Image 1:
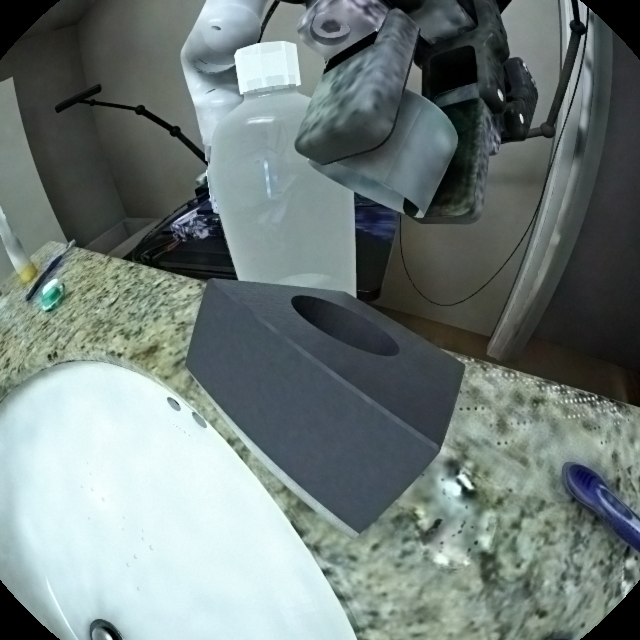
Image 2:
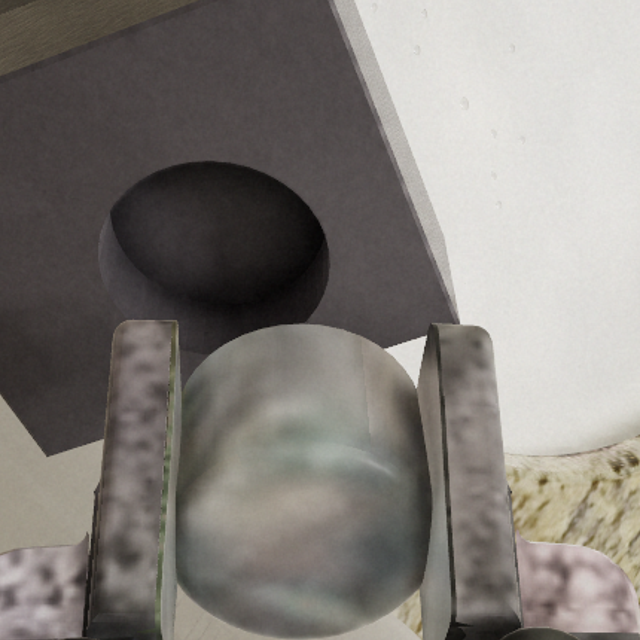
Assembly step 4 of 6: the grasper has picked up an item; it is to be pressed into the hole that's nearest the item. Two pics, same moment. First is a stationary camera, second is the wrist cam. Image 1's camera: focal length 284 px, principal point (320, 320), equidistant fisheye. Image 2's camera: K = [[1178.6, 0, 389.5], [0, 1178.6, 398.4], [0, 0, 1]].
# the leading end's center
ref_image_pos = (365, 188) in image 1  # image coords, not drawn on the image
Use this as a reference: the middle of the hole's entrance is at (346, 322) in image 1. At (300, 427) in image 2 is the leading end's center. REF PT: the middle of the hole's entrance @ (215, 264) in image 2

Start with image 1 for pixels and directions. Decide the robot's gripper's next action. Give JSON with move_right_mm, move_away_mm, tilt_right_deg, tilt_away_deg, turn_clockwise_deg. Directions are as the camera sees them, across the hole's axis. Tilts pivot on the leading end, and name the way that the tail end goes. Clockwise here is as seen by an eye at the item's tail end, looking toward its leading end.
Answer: {"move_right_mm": 10.3, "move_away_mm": 6.7, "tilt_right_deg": -1, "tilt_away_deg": 2, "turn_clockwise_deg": 0}
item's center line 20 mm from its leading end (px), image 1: (399, 122)
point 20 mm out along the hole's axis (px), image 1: (378, 257)
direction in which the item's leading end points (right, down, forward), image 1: [-0.42, 0.85, 0.32]
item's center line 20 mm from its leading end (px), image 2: (302, 538)
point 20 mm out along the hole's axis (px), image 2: (207, 347)
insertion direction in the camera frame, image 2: [-0.06, -0.64, 0.77]
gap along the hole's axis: 34.0 mm
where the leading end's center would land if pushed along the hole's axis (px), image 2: (299, 275)
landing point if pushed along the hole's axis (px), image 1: (308, 312)
